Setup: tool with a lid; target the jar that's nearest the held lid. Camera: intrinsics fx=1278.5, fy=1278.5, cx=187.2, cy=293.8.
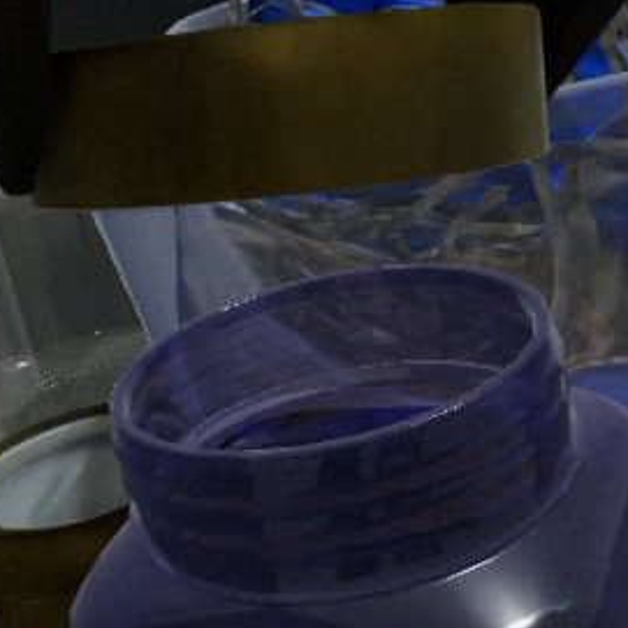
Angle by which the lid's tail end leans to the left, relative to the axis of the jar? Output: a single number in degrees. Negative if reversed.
-8
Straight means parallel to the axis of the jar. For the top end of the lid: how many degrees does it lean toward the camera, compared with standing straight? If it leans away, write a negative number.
-11°
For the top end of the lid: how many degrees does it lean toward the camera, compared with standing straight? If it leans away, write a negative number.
-11°
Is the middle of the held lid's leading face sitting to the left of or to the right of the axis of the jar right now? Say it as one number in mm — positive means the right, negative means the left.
0
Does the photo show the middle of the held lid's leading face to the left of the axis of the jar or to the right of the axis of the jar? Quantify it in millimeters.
0 mm
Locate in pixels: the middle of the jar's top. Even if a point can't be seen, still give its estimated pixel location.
[322, 347]
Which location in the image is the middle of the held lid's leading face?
[285, 177]
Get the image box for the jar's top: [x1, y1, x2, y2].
[110, 262, 549, 455]
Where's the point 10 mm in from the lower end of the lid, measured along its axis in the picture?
[276, 87]
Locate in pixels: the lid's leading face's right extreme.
[543, 149]
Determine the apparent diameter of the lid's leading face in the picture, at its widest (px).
520
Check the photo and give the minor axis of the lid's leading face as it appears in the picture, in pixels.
33
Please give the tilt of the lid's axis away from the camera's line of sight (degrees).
87
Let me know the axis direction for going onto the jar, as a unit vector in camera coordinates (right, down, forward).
[0.25, 0.92, 0.31]
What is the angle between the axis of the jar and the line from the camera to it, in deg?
68
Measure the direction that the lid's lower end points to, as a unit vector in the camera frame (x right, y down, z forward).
[0.11, 0.98, 0.14]
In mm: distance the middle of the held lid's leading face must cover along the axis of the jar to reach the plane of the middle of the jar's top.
21 mm
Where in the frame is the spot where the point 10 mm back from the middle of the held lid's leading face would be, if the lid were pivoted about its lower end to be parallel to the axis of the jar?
[264, 90]
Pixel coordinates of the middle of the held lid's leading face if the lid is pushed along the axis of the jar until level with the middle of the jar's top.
[325, 345]
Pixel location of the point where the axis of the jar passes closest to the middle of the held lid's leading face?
[282, 178]
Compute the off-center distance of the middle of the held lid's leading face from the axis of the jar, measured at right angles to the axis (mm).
1
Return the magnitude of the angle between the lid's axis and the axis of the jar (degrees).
13
